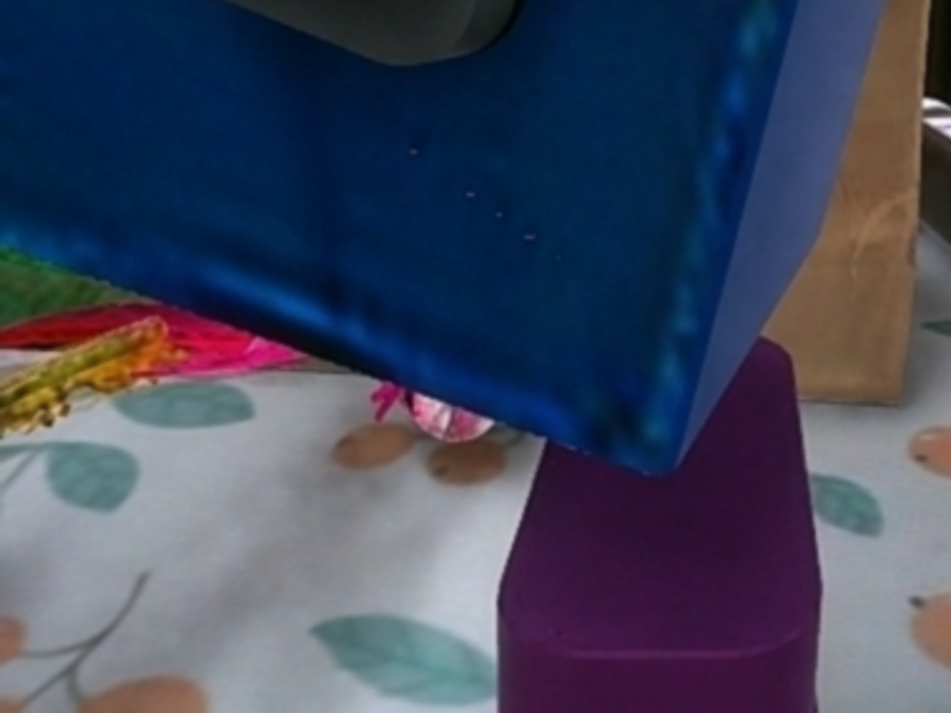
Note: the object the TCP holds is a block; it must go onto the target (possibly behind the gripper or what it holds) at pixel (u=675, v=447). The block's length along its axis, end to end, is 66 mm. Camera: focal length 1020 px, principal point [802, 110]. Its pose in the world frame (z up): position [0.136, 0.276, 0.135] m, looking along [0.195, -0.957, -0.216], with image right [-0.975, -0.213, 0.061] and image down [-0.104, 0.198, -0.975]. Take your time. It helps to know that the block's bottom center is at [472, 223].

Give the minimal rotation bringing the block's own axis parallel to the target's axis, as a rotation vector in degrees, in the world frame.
[-3, 11, 0]

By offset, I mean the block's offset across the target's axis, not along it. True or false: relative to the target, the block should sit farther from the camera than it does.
False

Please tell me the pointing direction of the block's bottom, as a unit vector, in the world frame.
[0.19, 0.06, -0.98]

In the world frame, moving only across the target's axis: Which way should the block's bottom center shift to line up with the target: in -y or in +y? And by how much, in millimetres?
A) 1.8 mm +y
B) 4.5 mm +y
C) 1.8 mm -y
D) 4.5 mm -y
D

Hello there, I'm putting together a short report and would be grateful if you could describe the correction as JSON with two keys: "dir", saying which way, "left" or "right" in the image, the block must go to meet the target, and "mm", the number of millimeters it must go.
{"dir": "right", "mm": 20.6}

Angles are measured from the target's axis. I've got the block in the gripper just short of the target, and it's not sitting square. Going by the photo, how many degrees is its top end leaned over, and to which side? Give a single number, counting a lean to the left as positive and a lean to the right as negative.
-11°

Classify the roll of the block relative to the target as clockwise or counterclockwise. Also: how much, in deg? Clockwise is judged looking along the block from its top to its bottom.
Clockwise, 15°

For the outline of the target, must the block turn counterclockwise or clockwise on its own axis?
Counterclockwise

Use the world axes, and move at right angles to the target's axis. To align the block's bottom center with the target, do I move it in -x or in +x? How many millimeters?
-x, 20.5 mm

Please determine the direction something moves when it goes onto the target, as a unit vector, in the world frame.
[0.00, 0.00, -1.00]

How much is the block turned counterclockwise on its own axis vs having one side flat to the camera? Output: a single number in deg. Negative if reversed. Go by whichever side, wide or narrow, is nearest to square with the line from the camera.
-25
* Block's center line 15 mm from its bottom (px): [502, 80]
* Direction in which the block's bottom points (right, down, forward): [-0.25, 0.95, 0.19]
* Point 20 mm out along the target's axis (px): [682, 267]

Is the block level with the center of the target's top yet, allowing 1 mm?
No
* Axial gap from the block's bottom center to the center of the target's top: 23.4 mm
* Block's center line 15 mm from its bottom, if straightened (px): [471, 75]
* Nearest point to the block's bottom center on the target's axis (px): [683, 236]
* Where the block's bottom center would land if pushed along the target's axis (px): [474, 436]
